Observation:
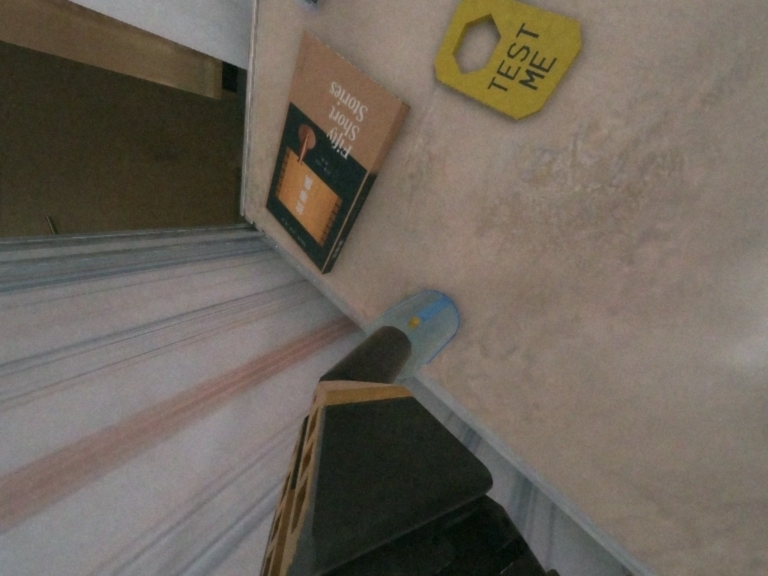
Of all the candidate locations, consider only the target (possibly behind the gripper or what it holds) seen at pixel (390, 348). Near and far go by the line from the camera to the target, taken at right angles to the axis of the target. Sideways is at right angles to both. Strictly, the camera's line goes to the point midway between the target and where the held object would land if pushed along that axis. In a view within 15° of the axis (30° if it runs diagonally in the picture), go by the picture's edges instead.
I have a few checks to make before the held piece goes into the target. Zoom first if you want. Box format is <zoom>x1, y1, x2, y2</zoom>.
<zoom>320, 270, 450, 400</zoom>
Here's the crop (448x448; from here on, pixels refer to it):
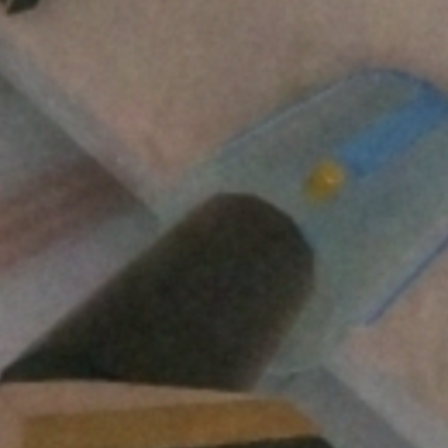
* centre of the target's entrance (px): (243, 271)
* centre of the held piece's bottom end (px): (243, 264)
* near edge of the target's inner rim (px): (305, 224)
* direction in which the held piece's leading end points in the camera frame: [0.37, -0.20, 0.91]
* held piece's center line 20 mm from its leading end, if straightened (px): (185, 307)
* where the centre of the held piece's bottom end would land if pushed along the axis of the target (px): (257, 253)
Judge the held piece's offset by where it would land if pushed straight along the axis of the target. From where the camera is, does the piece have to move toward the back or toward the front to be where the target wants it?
back
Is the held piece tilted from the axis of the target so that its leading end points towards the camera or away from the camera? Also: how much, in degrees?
14° away
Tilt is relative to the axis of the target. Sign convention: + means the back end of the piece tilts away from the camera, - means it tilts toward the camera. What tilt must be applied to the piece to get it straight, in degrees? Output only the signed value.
+14
